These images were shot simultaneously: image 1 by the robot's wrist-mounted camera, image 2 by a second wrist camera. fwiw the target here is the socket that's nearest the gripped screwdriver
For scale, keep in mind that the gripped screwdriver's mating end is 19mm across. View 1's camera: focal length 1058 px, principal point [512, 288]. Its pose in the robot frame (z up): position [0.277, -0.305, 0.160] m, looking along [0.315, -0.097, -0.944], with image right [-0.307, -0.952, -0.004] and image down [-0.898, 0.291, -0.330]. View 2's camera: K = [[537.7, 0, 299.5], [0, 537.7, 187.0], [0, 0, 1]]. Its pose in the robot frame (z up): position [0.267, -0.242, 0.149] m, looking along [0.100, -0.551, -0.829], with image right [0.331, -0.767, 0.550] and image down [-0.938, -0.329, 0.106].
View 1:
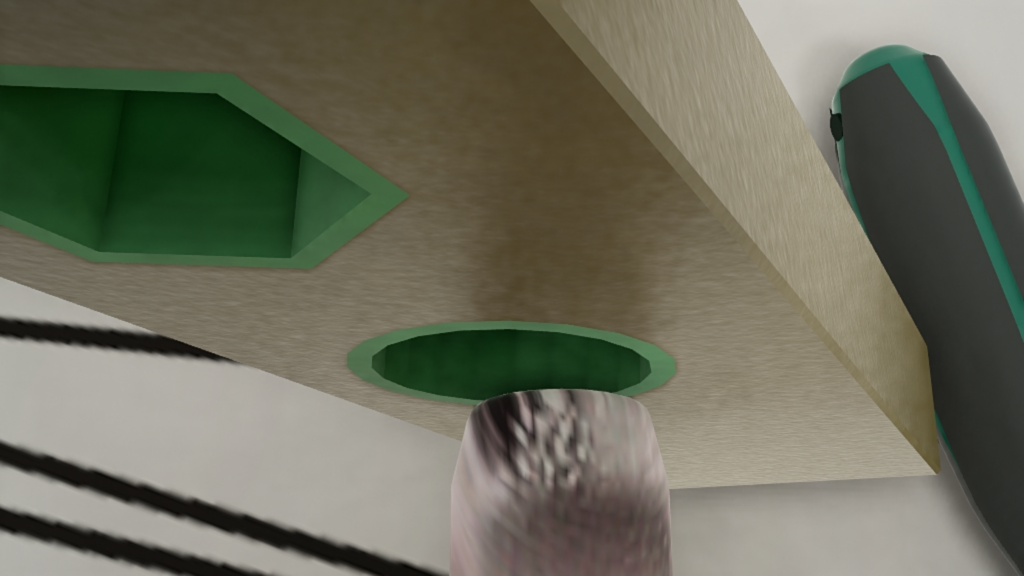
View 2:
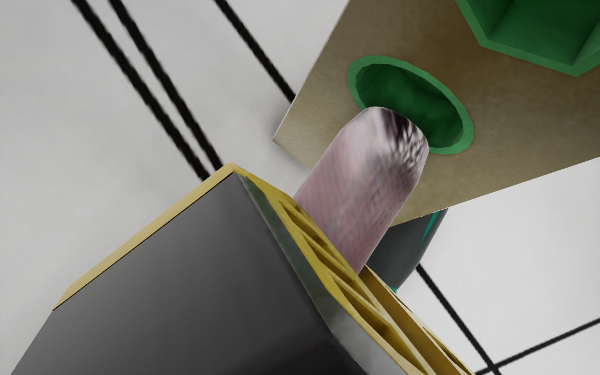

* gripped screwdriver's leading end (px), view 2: [398, 126]
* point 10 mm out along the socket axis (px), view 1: [508, 486]
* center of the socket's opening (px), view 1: [511, 370]
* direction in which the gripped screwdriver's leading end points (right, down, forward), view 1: [0.00, -0.95, 0.31]
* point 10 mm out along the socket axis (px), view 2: [380, 146]

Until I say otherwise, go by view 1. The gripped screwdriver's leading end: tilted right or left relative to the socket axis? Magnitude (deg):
1 degree left

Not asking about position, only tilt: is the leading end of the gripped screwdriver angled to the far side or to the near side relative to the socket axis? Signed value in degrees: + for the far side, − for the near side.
-1
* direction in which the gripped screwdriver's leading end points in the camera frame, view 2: [0.56, -0.79, 0.25]
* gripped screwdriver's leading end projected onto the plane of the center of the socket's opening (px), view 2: [401, 122]
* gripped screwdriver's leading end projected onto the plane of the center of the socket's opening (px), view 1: [558, 384]
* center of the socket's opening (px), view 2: [407, 108]

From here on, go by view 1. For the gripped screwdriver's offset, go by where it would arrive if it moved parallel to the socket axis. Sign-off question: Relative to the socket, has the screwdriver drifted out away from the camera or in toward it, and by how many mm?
Out away from the camera, 4.8 mm

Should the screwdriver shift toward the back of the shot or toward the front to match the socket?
Toward the front
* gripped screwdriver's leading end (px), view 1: [558, 395]
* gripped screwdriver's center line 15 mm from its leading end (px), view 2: [360, 182]
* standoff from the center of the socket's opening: 1.0 mm

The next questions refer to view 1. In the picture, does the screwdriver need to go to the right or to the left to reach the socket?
It needs to go to the left.

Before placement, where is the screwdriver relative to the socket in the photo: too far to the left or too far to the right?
It's too far to the right.
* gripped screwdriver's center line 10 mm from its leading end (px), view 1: [560, 507]

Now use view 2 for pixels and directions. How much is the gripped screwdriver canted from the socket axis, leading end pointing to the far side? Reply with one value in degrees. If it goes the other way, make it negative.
-2

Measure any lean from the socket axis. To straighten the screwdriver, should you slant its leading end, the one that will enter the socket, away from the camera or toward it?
away
